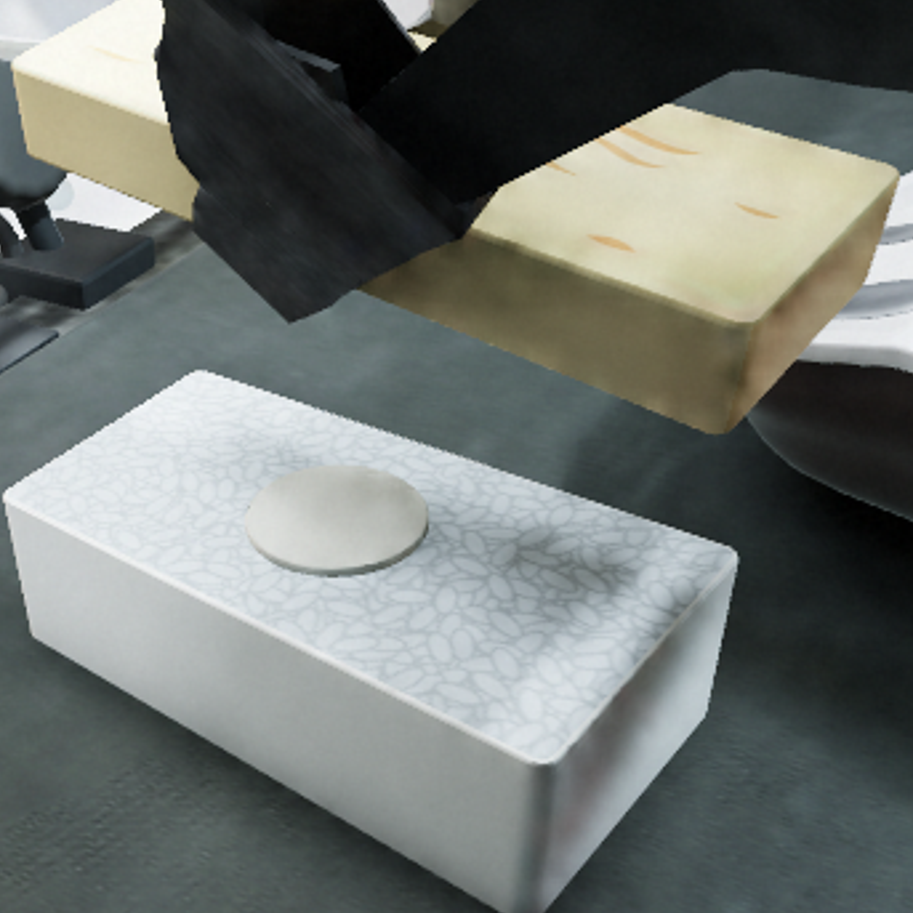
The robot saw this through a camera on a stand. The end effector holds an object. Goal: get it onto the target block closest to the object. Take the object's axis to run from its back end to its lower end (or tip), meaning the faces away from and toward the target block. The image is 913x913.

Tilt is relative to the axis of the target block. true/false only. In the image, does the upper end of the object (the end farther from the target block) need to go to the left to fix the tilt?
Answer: true

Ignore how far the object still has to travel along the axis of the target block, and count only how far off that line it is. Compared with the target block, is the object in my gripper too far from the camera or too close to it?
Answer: It's too far from the camera.

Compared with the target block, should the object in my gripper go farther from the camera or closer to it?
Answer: It should go closer to the camera.

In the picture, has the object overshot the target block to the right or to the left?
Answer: It has overshot to the right.

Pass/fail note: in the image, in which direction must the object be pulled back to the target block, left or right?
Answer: Left

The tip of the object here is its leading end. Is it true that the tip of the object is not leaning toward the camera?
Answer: Yes
